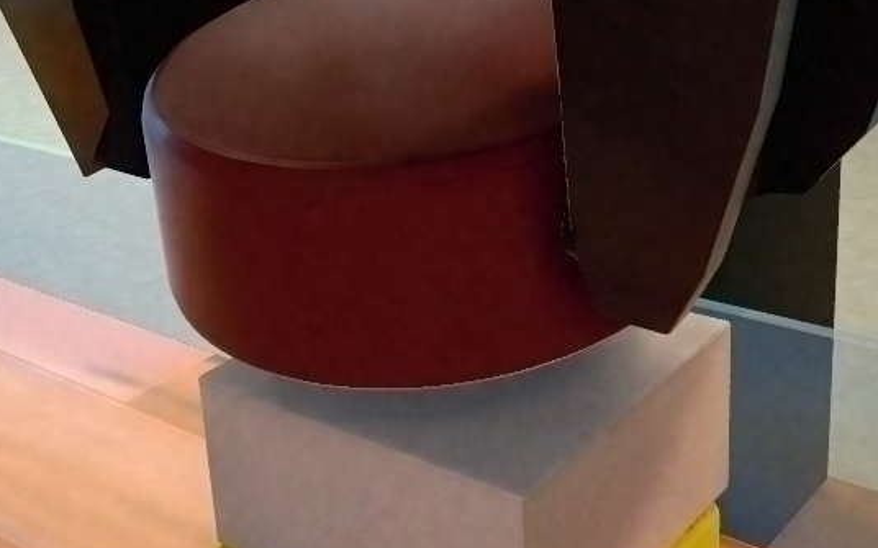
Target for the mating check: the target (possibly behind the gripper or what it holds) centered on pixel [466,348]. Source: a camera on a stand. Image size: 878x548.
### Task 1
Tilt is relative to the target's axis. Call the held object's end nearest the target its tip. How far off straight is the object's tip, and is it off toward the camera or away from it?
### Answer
9°, away from the camera
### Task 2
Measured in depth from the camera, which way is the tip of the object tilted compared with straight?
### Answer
Away from the camera
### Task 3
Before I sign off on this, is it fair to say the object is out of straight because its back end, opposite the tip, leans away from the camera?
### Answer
No
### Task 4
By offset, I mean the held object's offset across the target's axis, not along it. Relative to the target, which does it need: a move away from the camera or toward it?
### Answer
toward
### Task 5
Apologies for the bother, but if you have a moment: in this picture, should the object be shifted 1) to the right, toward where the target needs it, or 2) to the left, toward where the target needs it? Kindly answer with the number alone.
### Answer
1
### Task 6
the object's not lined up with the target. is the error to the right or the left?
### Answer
to the left
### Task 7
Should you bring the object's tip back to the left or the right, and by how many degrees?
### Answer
The left, 5°
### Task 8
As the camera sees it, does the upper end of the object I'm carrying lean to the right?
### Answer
No
